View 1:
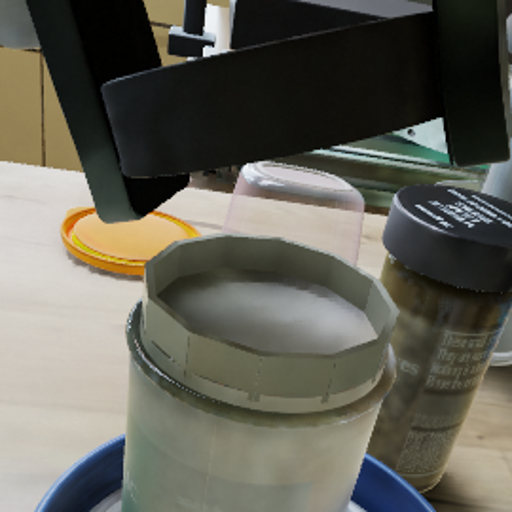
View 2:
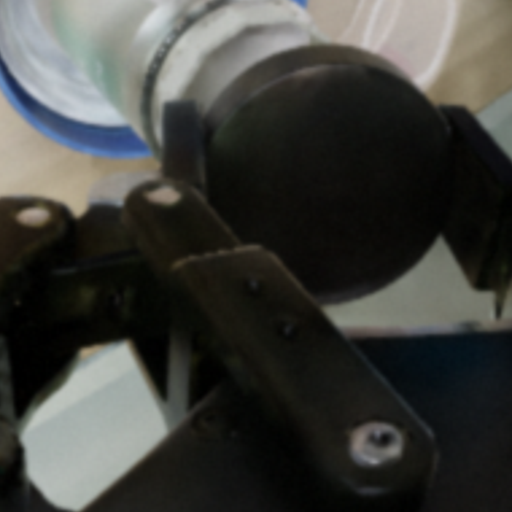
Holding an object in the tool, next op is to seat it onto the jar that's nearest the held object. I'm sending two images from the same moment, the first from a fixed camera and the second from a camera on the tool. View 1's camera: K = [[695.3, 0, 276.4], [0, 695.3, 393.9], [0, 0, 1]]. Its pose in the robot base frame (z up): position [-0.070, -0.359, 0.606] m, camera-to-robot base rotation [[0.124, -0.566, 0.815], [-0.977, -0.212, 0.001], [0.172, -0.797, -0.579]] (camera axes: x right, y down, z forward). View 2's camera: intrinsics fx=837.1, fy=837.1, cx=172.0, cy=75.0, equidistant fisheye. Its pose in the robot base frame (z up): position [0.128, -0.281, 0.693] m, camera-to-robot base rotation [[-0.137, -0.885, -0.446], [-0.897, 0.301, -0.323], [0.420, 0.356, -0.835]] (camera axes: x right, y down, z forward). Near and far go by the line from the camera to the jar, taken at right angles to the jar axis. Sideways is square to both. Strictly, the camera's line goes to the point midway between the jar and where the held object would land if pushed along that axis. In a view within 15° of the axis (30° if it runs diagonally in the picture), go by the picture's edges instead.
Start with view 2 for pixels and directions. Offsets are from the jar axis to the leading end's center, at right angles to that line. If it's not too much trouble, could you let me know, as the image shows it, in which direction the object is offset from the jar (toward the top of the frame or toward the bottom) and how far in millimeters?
Toward the bottom of the frame, 2 mm

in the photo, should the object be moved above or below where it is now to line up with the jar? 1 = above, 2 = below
1

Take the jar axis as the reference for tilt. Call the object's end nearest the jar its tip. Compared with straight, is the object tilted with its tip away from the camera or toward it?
It's tilted with its tip away from the camera.

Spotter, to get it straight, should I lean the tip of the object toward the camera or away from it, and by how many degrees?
Toward the camera, 21°
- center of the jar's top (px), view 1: (272, 287)
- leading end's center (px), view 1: (288, 138)
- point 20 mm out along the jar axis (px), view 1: (294, 172)
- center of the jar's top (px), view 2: (261, 110)
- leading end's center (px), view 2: (318, 167)
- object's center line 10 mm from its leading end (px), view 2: (328, 189)
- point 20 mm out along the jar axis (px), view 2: (311, 149)
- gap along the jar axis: 25 mm
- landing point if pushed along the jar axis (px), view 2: (254, 116)
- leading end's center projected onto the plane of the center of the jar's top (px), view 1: (262, 287)

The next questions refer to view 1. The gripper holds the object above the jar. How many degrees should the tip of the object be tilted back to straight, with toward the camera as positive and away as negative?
-10°

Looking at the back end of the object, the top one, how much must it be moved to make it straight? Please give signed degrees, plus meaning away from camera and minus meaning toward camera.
-10°
